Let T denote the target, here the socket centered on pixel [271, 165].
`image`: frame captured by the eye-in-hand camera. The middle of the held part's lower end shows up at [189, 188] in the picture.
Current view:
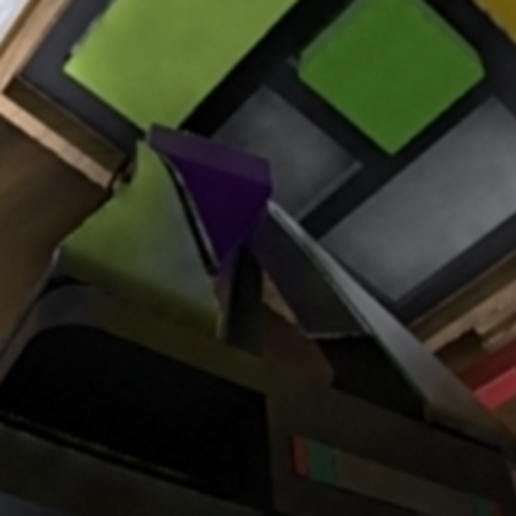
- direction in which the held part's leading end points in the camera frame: [-0.02, -0.64, 0.77]
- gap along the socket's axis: 11.7 mm
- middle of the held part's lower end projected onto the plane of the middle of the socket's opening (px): [199, 160]

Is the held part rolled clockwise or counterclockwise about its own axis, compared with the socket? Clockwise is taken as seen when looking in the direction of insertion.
counterclockwise

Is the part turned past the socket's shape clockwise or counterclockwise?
counterclockwise

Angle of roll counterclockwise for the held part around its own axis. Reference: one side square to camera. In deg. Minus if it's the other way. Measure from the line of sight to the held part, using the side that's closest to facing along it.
-21

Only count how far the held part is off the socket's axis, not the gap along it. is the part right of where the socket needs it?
no

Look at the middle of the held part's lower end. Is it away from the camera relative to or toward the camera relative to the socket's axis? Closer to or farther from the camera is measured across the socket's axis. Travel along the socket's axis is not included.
away

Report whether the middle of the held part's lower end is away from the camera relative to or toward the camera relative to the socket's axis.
away
